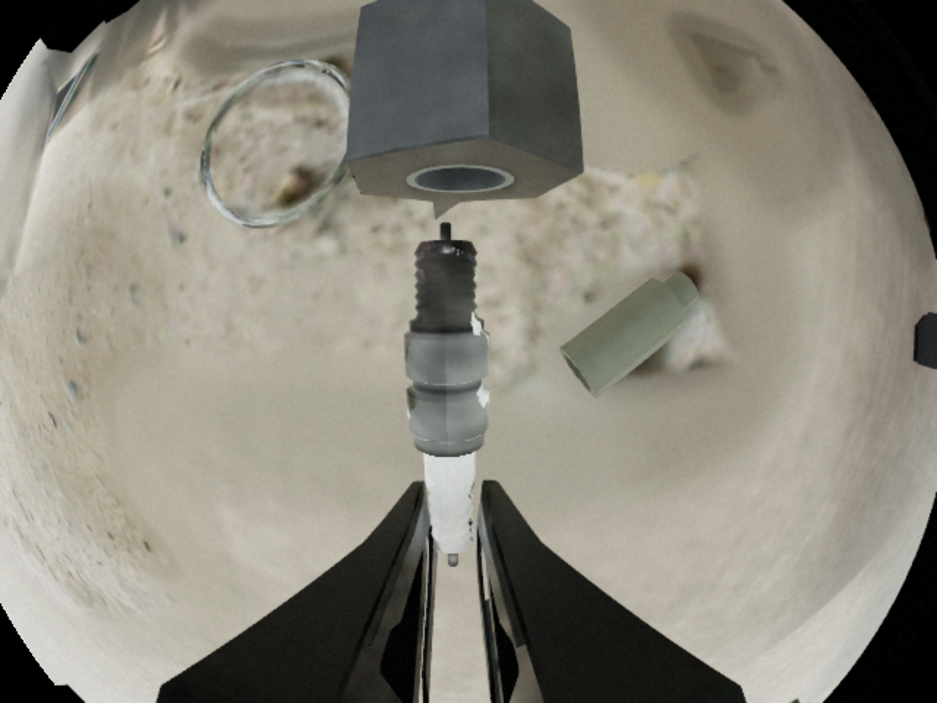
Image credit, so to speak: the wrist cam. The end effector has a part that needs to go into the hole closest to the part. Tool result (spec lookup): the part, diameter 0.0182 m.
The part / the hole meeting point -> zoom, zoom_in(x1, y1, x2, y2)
zoom_in(70, 20, 600, 550)
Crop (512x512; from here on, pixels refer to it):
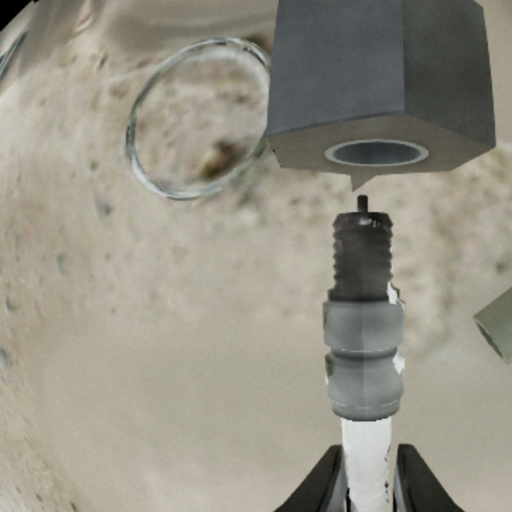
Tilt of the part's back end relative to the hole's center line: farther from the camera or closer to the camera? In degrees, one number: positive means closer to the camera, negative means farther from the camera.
-0.2
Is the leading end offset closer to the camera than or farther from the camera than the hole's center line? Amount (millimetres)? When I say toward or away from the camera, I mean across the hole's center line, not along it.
closer, 11.8 mm
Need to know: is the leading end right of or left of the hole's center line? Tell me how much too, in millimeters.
left, 3.3 mm
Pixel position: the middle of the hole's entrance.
(376, 154)
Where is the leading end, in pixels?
(362, 193)
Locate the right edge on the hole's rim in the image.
(420, 155)
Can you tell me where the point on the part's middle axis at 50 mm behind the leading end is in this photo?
(365, 410)
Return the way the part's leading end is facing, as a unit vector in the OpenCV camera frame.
[0.00, -0.98, -0.20]
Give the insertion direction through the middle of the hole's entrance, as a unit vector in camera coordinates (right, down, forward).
[-0.01, -0.98, -0.20]
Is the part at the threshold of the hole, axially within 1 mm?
no
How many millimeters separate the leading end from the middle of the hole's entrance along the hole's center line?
12.1 mm
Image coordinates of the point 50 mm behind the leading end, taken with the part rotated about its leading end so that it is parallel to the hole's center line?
(366, 410)
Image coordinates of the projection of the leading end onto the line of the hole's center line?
(376, 200)
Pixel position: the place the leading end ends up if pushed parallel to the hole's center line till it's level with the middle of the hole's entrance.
(362, 141)
